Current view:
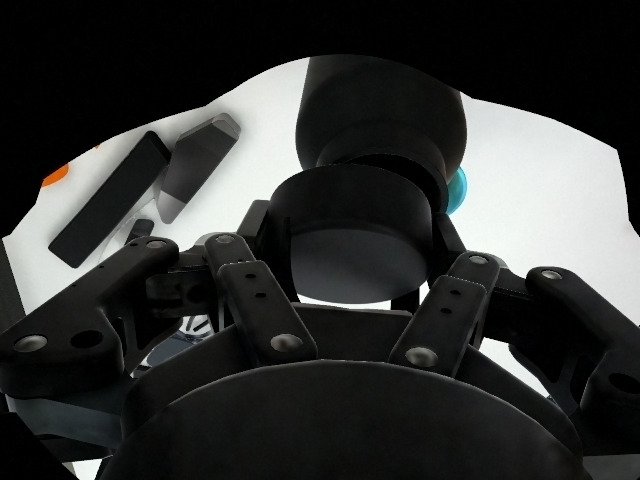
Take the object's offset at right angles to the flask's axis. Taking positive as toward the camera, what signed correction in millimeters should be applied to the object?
-1 mm
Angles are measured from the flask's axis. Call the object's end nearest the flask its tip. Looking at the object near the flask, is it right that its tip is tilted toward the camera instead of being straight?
Yes
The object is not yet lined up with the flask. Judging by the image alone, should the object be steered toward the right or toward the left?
Toward the right
